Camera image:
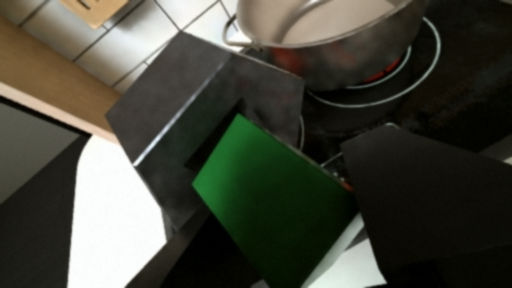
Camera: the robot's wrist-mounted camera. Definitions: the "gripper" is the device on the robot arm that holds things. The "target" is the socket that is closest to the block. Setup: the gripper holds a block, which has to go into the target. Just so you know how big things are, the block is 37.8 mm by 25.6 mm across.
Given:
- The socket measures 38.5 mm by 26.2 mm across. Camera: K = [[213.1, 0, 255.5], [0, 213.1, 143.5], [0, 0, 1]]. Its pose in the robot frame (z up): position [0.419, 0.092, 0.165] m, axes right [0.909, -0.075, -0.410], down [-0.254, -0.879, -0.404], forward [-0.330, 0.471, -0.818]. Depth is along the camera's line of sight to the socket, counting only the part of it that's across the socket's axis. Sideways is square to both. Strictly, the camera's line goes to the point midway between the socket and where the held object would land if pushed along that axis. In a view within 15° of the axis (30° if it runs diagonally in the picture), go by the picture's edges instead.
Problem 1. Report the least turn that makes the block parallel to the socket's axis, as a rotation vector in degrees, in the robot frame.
[0, 0, 1]
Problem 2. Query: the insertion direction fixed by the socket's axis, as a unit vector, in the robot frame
[-0.65, 0.76, 0.00]
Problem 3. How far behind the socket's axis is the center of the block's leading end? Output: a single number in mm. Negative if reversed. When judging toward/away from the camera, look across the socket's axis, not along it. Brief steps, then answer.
Leading end at [249, 161], socket at [243, 155]
Gap along the axis ≈ 2.5 mm
Pushed straight in, it lands at [245, 157]
Its miss has a component of 3.0 px away from the viewer
Scale that way ≈ 1.58 px/mm
Offset = 3.0 / 1.58 = 1.9 mm
Final answer: +1.9
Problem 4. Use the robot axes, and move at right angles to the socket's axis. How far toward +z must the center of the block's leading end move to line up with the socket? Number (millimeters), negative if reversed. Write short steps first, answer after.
Move toward the bottom of the picture ≈ -0.1 mm, along [-0.76, -0.65, 0.03]
Move away from the viewer ≈ -1.9 mm, along [-0.02, -0.02, -1.00]
z: -0.1 × 0.03 + -1.9 × -1.0 = 1.9 mm
Final answer: +1.9
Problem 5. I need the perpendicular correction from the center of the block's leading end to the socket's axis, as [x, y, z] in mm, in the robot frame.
[0.1, 0.1, 1.9]
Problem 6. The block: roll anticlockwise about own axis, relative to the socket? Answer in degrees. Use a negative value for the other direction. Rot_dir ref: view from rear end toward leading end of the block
+11
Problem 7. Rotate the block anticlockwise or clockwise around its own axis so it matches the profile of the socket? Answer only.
clockwise
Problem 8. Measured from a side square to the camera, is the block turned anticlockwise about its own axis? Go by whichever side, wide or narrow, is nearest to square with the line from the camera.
yes
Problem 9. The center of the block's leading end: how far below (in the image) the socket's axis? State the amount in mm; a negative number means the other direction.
+0.1
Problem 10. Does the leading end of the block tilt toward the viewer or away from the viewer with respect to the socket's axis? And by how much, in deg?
0°
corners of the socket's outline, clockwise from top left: [241, 96], [282, 147], [244, 194], [182, 166]
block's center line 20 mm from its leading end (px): [290, 197]
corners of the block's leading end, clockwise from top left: [237, 111], [290, 144], [257, 192], [190, 184]
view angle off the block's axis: 56°
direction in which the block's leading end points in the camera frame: [-0.64, -0.51, 0.58]
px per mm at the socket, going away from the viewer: 1.6
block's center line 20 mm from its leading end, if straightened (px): [290, 196]
